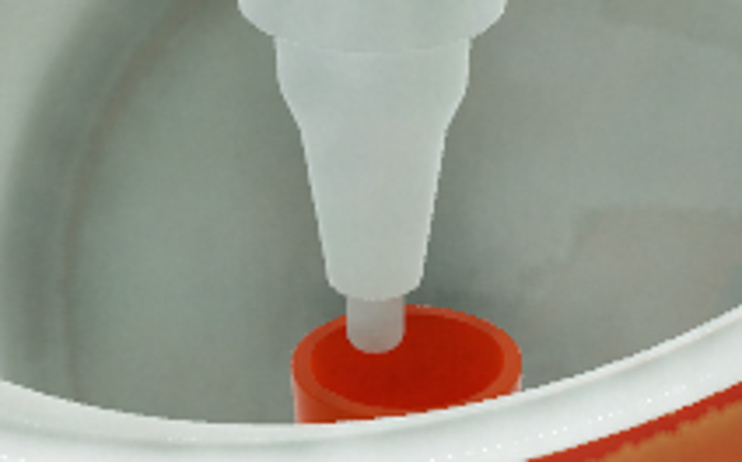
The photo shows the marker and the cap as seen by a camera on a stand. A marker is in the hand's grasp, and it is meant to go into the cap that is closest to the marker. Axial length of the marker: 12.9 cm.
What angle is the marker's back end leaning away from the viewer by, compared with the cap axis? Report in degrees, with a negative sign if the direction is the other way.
0
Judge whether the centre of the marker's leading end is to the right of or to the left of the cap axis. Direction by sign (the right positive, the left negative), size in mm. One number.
-2.1
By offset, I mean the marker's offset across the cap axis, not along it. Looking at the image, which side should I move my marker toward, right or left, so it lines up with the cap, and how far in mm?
Right, 2.1 mm
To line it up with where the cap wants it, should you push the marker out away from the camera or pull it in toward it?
Pull in
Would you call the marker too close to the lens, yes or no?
No
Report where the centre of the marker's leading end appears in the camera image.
(375, 345)
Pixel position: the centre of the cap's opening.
(407, 360)
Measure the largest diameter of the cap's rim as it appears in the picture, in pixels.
194 px
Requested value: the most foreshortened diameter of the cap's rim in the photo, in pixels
94 px
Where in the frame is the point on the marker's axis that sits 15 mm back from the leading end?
(373, 141)
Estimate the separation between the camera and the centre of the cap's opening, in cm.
17.6 cm
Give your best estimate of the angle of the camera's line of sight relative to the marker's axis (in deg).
61 degrees
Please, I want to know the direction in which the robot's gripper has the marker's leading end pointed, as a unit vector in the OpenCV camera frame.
[-0.06, 0.89, 0.46]
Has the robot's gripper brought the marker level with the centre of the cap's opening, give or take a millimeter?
yes
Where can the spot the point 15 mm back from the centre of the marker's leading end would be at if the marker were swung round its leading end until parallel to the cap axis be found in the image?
(373, 141)
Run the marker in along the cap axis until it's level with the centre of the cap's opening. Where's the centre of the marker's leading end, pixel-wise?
(375, 346)
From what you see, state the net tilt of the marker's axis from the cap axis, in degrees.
0 degrees
